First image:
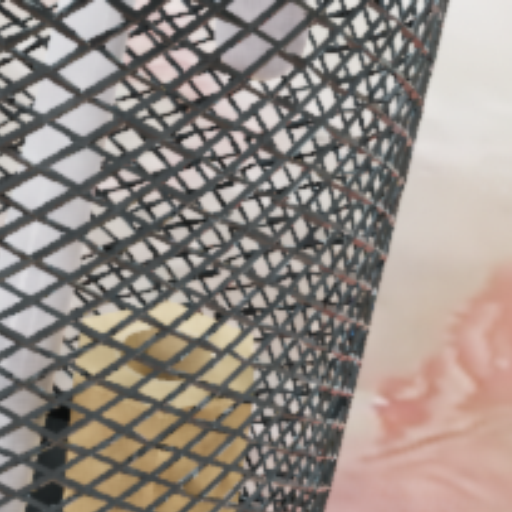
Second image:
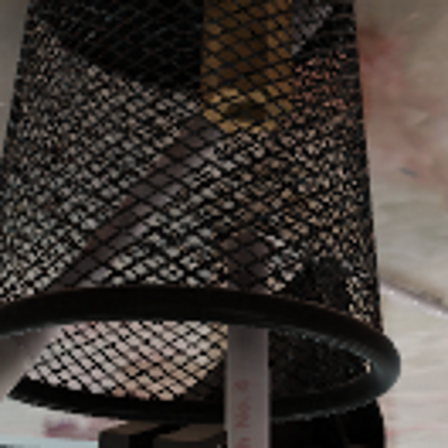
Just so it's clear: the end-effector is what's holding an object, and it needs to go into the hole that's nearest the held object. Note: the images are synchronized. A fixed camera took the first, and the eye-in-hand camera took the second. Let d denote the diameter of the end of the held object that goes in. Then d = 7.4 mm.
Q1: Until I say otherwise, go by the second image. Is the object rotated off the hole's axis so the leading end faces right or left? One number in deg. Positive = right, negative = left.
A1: -1
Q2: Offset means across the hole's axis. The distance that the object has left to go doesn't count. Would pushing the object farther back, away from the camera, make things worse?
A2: No
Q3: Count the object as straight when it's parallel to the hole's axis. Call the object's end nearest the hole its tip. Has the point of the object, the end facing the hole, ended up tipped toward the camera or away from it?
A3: Toward the camera
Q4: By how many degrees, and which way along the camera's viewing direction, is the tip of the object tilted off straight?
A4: 6° toward the camera
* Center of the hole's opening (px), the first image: (166, 354)
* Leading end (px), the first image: (259, 76)
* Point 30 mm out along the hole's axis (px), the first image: (202, 42)
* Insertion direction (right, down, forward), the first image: [-0.08, 0.79, 0.61]
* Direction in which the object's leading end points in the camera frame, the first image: [0.01, 0.78, 0.62]
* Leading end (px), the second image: (246, 231)
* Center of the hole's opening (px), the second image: (246, 111)
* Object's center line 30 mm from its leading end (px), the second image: (247, 397)
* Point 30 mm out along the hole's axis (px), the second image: (244, 251)
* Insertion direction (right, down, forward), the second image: [0.03, -0.93, 0.37]
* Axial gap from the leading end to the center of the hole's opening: 28 mm
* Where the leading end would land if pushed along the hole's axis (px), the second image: (248, 98)
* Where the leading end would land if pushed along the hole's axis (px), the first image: (220, 364)
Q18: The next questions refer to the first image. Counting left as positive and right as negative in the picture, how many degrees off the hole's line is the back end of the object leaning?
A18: 6°
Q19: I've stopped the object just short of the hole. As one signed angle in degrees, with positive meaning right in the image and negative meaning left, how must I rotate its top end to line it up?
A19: 6°
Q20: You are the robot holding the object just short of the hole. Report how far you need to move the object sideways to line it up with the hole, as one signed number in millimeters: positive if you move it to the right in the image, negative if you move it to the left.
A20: -5 mm
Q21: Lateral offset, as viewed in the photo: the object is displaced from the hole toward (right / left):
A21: Right
